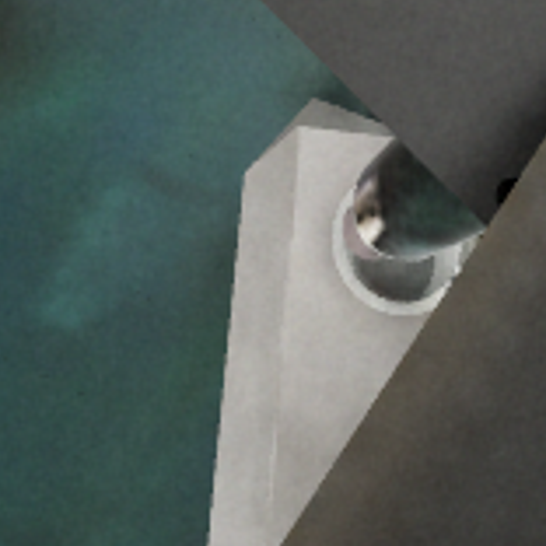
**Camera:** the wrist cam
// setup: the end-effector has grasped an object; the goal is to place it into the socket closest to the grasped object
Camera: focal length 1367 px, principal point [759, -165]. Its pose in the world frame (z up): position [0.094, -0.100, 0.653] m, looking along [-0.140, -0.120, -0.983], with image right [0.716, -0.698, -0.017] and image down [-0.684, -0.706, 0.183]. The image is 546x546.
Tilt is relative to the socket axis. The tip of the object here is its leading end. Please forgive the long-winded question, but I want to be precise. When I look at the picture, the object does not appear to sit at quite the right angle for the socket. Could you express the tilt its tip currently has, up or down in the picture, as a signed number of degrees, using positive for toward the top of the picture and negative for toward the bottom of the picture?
-9°
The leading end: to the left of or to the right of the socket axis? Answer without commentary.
Left
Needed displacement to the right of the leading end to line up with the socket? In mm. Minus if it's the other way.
8
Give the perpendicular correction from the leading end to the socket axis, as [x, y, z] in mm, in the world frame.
[2.9, -6.2, -4.2]
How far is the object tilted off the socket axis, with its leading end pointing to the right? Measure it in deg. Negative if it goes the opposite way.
-10
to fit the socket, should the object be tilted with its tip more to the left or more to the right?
right
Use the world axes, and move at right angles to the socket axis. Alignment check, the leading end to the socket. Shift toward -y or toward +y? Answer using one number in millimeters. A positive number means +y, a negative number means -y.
-6
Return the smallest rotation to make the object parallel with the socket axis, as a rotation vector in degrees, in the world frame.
[-2, -13, 3]
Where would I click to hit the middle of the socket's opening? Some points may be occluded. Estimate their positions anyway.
[403, 239]
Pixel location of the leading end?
[365, 233]
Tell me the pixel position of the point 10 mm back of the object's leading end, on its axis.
[400, 208]
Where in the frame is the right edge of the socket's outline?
[460, 251]
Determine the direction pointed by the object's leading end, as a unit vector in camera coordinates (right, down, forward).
[-0.71, 0.53, 0.47]
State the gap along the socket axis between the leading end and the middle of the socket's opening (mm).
3 mm
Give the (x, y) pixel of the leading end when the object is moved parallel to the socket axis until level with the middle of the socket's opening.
[358, 237]
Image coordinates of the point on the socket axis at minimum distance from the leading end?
[411, 234]
